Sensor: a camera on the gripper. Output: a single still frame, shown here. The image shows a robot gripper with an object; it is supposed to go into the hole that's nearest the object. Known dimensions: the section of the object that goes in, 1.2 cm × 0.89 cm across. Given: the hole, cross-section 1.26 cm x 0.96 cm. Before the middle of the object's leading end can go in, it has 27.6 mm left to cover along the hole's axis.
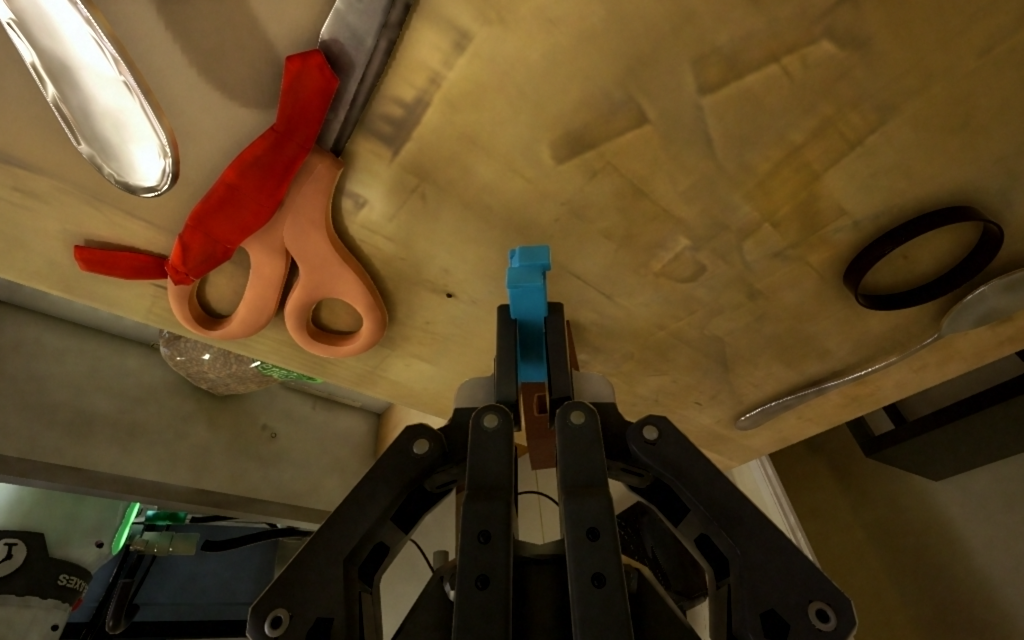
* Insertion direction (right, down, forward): [0.11, 0.65, 0.75]
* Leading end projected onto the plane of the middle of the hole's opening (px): (538, 409)
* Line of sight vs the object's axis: 36 deg
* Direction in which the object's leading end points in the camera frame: [0.08, 0.67, 0.74]
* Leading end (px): (534, 373)
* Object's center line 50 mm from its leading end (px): (526, 276)
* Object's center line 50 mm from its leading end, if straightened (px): (522, 280)

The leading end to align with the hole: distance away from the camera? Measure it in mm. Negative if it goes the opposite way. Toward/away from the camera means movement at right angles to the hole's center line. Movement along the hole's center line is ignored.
2.6
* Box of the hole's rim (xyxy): [535, 392, 565, 414]
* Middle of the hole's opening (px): (550, 403)
